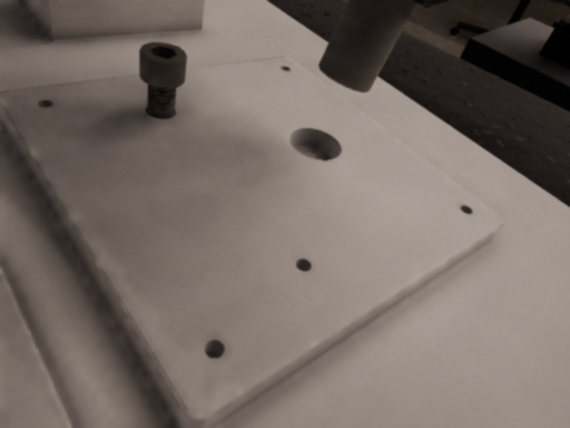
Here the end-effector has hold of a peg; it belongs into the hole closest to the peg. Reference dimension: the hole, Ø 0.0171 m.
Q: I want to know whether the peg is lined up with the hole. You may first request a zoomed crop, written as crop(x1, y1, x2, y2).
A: crop(180, 0, 460, 280)
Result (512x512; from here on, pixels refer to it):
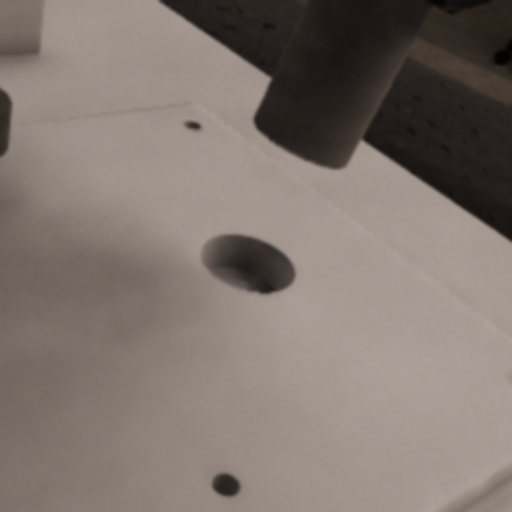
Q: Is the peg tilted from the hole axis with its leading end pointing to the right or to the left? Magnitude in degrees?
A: left, 8°
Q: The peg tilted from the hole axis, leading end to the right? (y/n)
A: no
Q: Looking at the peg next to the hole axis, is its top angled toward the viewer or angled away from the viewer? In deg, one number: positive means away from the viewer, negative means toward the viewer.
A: +11
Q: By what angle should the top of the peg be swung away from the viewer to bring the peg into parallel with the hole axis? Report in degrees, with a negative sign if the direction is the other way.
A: -11
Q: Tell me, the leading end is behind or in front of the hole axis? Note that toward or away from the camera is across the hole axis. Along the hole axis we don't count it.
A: in front
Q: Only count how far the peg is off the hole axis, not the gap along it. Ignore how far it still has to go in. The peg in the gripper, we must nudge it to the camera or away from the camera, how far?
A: Away from the camera, 2.9 mm.
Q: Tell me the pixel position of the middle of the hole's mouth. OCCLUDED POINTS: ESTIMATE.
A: (247,261)
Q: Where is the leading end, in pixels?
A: (298,144)
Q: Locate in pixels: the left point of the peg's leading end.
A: (252,121)
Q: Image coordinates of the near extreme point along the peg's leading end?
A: (296,157)
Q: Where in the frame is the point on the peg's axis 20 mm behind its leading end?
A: (364,14)
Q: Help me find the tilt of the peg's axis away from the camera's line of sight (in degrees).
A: 78°
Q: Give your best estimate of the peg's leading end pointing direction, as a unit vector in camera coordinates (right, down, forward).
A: [-0.40, 0.77, 0.51]
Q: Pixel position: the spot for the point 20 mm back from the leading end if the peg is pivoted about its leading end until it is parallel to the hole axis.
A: (343,11)
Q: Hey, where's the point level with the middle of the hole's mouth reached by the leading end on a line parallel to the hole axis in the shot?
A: (255,273)
